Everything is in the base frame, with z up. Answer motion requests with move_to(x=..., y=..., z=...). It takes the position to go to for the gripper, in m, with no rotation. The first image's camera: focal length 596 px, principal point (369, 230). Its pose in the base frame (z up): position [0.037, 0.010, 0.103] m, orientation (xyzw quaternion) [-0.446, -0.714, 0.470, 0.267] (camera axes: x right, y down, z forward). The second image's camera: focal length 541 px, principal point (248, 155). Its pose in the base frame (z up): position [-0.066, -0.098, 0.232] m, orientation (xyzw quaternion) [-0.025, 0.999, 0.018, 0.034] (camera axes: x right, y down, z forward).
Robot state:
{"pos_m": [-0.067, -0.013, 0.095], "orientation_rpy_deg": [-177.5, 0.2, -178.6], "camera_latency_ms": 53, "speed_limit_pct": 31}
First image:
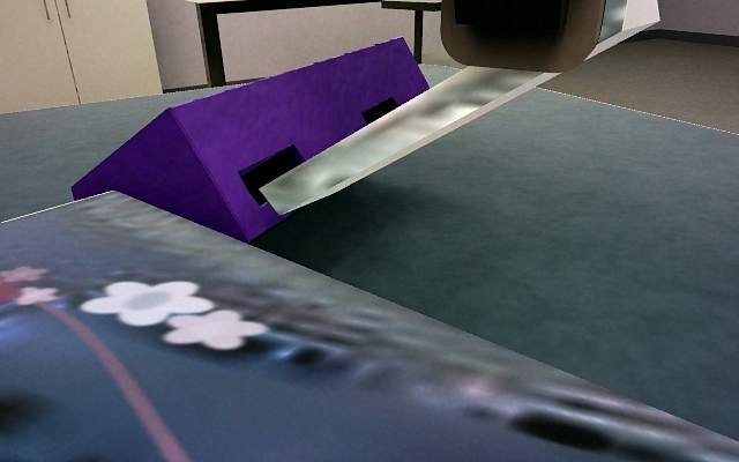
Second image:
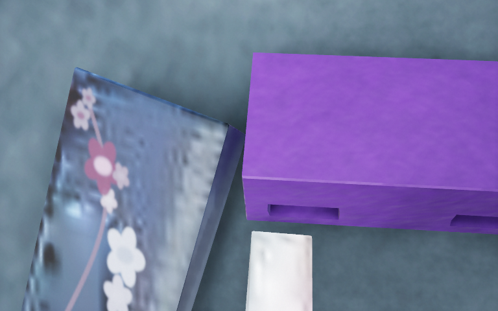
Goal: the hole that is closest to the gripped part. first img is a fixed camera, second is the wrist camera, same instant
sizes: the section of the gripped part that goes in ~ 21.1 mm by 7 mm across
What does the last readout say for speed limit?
31%
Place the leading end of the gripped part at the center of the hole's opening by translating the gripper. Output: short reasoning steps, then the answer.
Now at [-0.067, -0.013, 0.095]
Move by [-0.007, -0.009, 0.001]
x: -0.067 - 0.007 = -0.074
y: -0.013 - 0.009 = -0.022
z: 0.095 + 0.001 = 0.096
So: move_to(x=-0.074, y=-0.022, z=0.096)
